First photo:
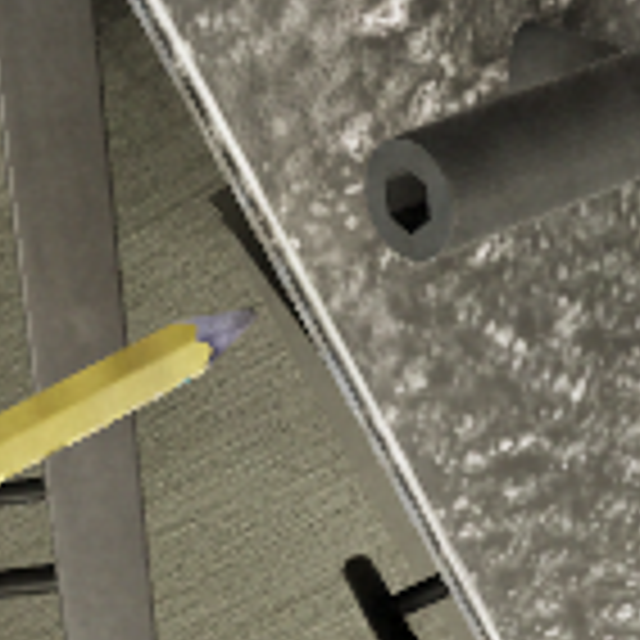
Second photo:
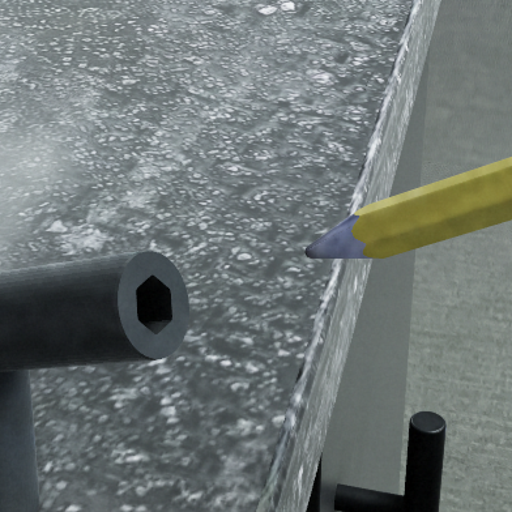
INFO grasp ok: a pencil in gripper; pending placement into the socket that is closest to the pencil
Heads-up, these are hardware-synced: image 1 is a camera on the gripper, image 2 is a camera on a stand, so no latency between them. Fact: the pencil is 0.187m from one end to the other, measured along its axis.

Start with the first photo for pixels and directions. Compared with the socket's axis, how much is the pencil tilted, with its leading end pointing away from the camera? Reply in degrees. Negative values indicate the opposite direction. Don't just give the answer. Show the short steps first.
Leading end at [253, 313]
30 mm back along its center line: [61, 415]
If it were straight, that would be at [40, 395]
The difference has a component of 10.5 px nearer to the camera
At about 3.34 px/mm, that's 10.5 / 3.34 = 3.1 mm
Its back end leans asin(3.1 / 30) = 6° that way, so its leading end points further from the camera
Answer: +6

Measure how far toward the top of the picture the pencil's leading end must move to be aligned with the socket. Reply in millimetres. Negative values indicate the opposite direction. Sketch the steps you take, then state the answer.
Leading end at [253, 313], socket at [406, 200]
Gap along the axis ≈ 25.5 mm
Pushed straight in, it lands at [425, 247]
Its miss has a component of 50.7 px toward the bottom of the picture
Scale that way ≈ 7.85 px/mm
Offset = 50.7 / 7.85 = 6.5 mm
Answer: +6.5

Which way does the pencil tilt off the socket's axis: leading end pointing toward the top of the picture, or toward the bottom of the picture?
up
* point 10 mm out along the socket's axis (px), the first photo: [340, 225]
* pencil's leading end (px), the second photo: [307, 253]
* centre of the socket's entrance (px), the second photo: [154, 304]
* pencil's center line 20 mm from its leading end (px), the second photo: [429, 214]
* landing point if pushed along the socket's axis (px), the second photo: [169, 271]

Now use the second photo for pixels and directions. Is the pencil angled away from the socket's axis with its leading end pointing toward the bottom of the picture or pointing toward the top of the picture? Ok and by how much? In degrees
8° down

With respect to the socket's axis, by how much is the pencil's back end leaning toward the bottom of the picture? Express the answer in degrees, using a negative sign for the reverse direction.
-8
